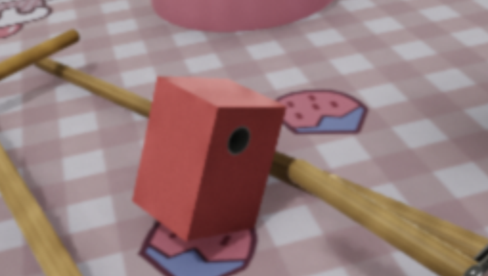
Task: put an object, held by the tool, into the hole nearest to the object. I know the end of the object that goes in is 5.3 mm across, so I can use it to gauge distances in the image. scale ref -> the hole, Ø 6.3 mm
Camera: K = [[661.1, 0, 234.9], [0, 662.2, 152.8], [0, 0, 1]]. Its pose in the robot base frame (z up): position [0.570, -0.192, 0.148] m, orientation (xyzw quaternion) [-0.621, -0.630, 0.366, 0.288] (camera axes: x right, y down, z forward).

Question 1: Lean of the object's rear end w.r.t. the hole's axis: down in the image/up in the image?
Down
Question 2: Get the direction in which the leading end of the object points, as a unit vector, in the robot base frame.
[-0.69, -0.71, 0.08]
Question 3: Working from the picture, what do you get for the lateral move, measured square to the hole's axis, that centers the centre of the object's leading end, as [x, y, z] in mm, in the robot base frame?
[0.3, -0.3, -0.3]
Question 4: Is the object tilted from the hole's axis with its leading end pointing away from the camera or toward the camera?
Toward
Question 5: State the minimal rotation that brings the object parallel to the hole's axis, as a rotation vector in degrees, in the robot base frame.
[3, -3, -1]
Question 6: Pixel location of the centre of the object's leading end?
(293, 167)
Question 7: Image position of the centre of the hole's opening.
(238, 140)
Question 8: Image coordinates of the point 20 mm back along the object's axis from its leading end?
(367, 213)
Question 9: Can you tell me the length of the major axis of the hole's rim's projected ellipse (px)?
27
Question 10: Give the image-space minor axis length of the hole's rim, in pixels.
18
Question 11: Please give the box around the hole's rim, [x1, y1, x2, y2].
[228, 127, 249, 153]
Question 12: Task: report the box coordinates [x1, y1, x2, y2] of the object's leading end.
[285, 156, 302, 178]
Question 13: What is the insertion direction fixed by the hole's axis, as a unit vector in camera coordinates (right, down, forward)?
[-0.66, -0.37, 0.65]
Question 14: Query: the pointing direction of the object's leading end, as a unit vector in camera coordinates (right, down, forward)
[-0.67, -0.44, 0.60]
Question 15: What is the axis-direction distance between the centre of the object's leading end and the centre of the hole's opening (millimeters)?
17.2
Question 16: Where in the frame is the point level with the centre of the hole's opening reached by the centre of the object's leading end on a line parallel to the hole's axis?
(240, 138)
